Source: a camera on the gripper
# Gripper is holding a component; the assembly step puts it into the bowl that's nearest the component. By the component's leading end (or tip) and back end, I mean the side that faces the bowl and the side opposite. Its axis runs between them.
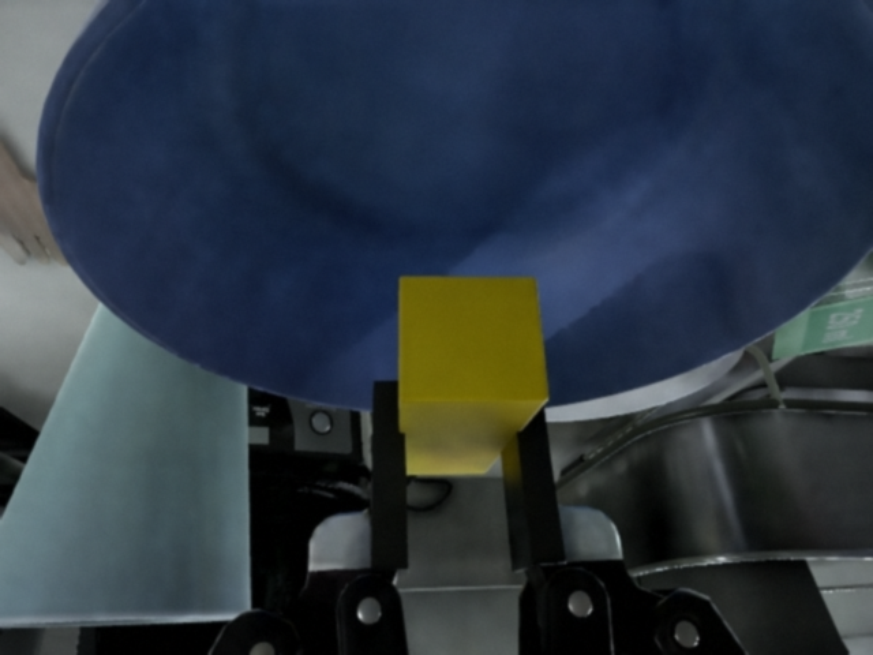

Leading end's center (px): [451, 351]
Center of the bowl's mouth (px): [469, 292]
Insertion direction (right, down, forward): [-0.04, -0.89, 0.46]
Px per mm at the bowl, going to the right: 4.3
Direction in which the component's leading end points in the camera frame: [-0.02, -0.92, 0.39]
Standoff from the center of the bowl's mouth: 7 mm
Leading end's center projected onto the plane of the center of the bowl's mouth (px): [449, 326]
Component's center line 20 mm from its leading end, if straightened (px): [455, 428]
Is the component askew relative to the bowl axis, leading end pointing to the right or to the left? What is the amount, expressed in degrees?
Right, 1.1 degrees
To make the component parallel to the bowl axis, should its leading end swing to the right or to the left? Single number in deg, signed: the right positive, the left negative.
-1.1
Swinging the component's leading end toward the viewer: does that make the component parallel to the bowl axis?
No
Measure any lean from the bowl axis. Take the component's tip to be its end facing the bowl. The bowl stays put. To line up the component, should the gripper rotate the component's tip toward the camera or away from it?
Rotate the tip 4.3° away from the camera.
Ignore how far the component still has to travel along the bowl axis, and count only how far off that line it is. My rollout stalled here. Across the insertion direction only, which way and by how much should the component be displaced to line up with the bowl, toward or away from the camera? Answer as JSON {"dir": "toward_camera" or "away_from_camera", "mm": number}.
{"dir": "toward_camera", "mm": 16}
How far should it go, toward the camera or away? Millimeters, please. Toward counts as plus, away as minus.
+16 mm
